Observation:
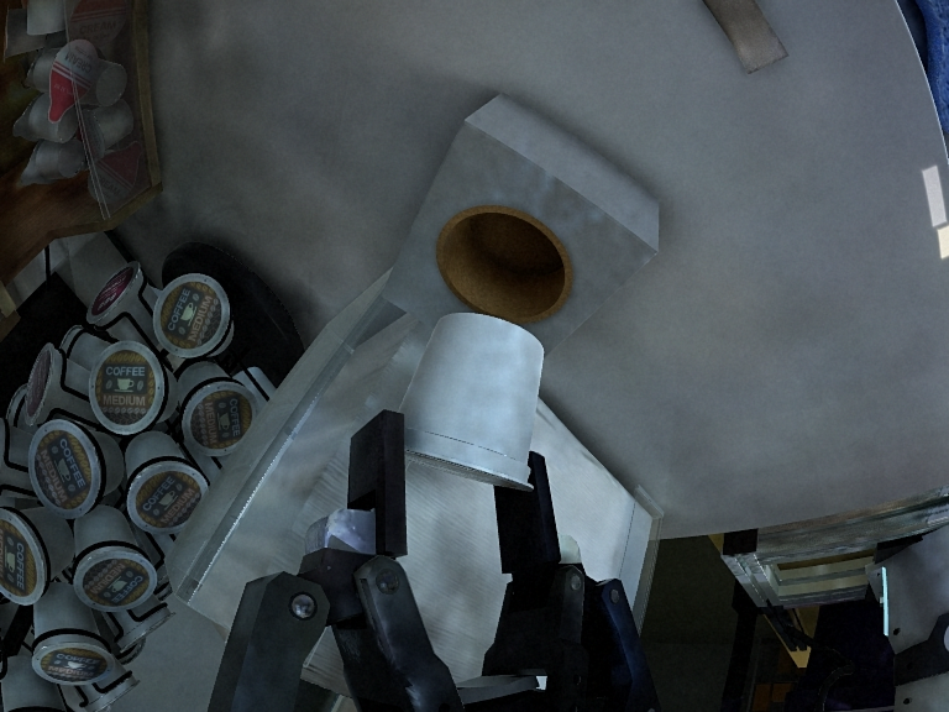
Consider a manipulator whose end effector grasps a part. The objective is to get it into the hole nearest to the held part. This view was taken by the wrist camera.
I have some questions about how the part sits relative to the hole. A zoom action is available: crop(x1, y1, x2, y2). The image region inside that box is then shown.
crop(270, 150, 740, 620)
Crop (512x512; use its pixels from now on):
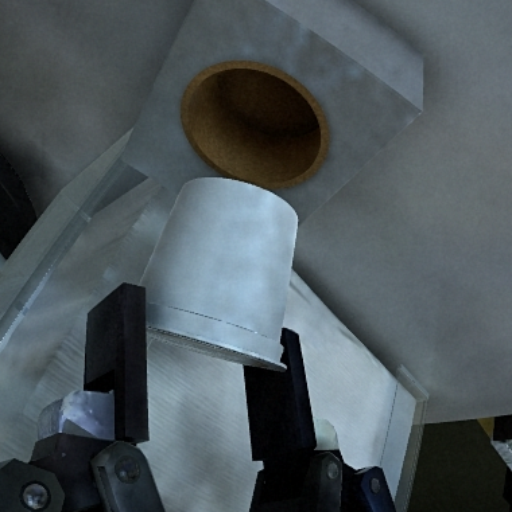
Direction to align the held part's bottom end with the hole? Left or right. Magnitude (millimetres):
6.9 mm left
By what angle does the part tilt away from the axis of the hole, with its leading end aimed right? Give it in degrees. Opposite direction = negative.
-9
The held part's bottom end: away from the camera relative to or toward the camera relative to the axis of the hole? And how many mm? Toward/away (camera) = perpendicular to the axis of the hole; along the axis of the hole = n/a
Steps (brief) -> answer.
Leading end at (239, 205), hole at (252, 130)
Gap along the axis ≈ 17.9 mm
Pushed straight in, it lands at (256, 168)
Its miss has a component of 32.5 px away from the camera
Scale that way ≈ 2.34 px/mm
Offset = 32.5 / 2.34 = 13.9 mm
Answer: 13.9 mm away
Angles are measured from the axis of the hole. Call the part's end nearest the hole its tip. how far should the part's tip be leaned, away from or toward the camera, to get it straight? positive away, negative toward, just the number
+20°
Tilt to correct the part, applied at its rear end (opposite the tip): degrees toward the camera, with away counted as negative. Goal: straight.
20°
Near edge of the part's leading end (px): (256, 184)
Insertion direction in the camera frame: [0.34, -0.70, 0.63]
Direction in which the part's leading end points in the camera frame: [0.27, -0.91, 0.32]
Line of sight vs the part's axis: 69°
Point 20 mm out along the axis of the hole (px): (230, 170)
